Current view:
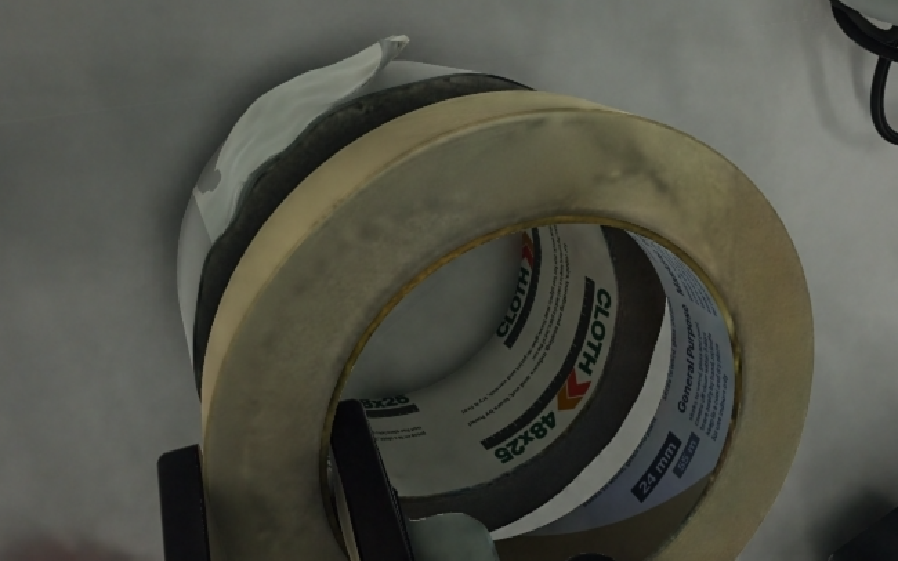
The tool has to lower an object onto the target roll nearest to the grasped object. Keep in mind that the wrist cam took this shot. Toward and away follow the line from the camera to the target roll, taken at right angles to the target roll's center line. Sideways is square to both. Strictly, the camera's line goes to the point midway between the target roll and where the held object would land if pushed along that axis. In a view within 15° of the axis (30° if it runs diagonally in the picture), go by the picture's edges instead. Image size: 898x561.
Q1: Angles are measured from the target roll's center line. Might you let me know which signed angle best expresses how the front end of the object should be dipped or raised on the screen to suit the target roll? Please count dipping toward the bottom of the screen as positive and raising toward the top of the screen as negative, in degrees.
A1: +4°
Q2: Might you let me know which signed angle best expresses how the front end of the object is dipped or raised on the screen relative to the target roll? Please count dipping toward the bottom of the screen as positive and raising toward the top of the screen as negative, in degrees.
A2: -4°
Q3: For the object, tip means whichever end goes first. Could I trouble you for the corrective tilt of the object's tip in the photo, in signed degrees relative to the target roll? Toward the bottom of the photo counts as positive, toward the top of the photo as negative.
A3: +4°
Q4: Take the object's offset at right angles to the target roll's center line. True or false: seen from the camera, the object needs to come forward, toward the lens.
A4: True
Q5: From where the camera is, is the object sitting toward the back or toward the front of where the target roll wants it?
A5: back
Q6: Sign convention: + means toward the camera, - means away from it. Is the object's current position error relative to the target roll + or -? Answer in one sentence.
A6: The error is -.
